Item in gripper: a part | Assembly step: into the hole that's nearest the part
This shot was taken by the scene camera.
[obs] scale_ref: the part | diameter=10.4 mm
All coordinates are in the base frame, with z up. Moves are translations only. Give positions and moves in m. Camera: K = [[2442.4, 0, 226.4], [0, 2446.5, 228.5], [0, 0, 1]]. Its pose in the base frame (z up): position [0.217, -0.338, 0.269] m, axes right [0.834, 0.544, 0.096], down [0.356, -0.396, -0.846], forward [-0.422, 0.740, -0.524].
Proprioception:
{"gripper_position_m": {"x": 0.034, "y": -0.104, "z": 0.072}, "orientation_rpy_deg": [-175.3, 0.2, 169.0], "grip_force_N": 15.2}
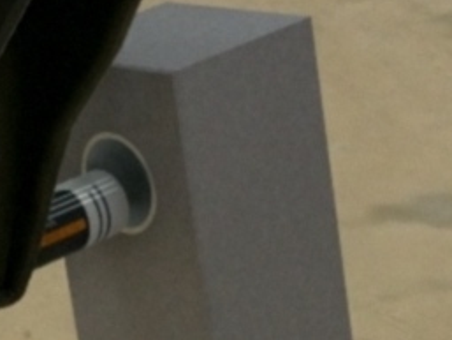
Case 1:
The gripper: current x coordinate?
0.034 m
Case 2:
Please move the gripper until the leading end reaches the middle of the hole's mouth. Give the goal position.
{"x": 0.035, "y": -0.103, "z": 0.075}
